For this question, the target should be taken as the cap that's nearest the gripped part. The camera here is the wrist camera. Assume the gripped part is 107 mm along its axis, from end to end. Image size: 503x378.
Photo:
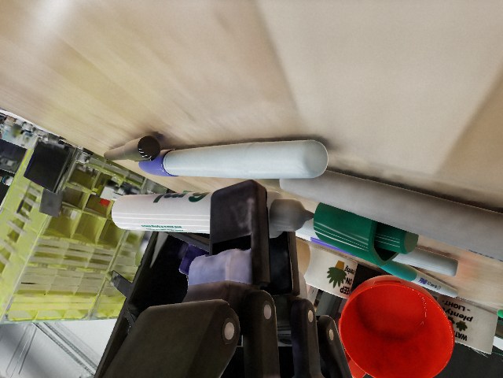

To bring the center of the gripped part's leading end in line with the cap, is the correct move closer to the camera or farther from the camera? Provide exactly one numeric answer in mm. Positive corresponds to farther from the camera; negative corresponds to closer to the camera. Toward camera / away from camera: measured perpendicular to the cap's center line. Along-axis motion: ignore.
-0.2
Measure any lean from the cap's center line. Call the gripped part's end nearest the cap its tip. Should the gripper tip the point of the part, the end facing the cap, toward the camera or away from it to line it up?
Toward the camera
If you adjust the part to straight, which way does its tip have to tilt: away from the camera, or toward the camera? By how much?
Toward the camera, 16 degrees
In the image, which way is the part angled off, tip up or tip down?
Tip up
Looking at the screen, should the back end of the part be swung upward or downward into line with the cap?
upward
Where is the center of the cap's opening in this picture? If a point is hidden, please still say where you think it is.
(328, 218)
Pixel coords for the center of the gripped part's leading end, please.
(315, 215)
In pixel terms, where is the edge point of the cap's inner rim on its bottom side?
(324, 239)
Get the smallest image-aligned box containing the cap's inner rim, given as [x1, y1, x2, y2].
[314, 197, 342, 239]
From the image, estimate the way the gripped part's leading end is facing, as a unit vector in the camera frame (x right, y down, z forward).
[0.82, -0.03, -0.57]
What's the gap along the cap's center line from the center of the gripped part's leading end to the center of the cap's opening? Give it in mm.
6.0 mm
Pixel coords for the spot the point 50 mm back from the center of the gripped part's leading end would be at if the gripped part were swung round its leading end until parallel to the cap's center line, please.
(233, 197)
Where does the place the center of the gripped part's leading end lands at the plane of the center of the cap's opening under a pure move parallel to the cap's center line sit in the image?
(329, 218)
